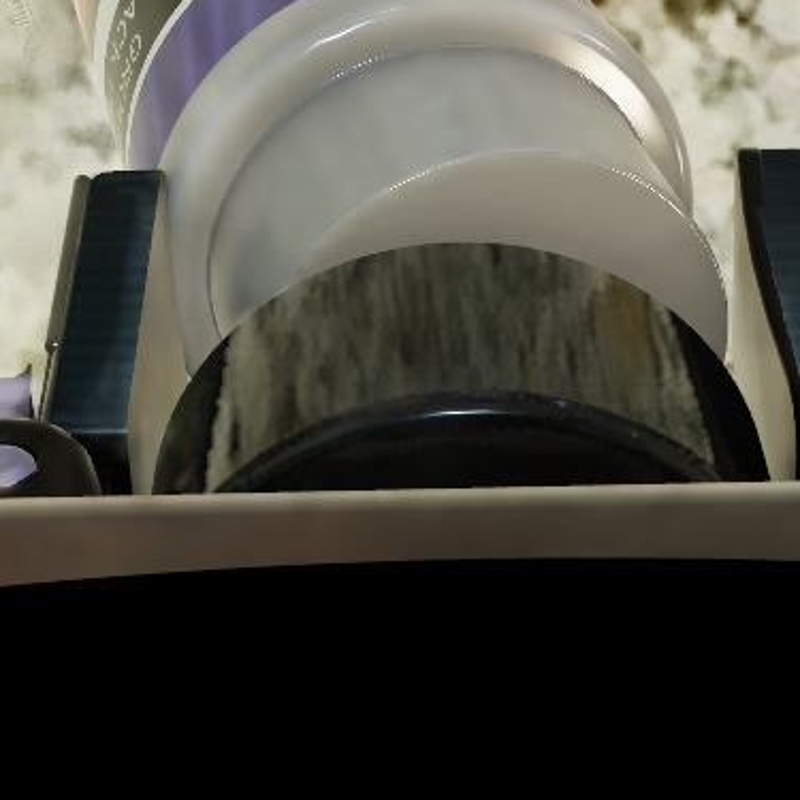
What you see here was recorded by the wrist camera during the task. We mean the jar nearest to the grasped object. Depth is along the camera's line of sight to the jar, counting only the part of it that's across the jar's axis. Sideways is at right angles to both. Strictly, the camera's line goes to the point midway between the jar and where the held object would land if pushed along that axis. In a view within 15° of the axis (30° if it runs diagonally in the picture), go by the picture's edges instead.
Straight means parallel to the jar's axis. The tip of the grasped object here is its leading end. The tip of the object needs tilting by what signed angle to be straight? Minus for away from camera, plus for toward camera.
+8°

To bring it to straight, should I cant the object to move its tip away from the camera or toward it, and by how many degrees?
Tip toward the camera, 8°

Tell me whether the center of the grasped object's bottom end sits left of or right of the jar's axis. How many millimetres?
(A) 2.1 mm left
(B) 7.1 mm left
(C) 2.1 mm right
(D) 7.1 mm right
B

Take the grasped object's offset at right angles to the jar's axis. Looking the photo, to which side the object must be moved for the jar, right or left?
Right

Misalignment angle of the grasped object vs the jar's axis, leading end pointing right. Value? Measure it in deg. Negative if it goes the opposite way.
11

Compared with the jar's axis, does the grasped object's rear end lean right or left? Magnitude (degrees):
Left, 11 degrees
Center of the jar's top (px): (495, 370)
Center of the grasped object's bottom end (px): (459, 514)
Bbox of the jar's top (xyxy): [249, 150, 729, 571]
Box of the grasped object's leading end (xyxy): [152, 240, 767, 762]
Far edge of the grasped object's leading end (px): (562, 745)
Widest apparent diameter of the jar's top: 497 px
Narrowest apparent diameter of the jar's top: 396 px
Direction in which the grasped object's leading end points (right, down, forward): [0.00, -0.41, 0.91]
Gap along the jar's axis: 14.3 mm
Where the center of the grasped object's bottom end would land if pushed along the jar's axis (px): (411, 406)
